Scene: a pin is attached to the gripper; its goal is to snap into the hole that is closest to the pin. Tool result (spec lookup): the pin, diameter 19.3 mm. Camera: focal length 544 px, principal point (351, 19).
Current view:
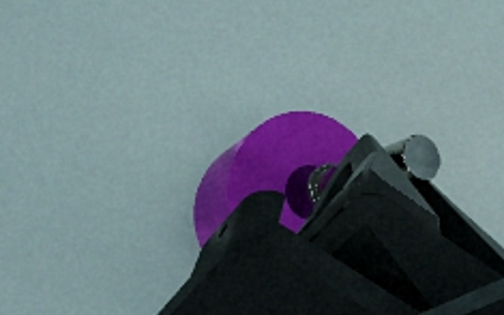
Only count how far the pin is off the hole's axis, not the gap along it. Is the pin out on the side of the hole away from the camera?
No

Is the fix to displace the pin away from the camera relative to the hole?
Yes

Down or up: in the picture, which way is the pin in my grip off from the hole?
down
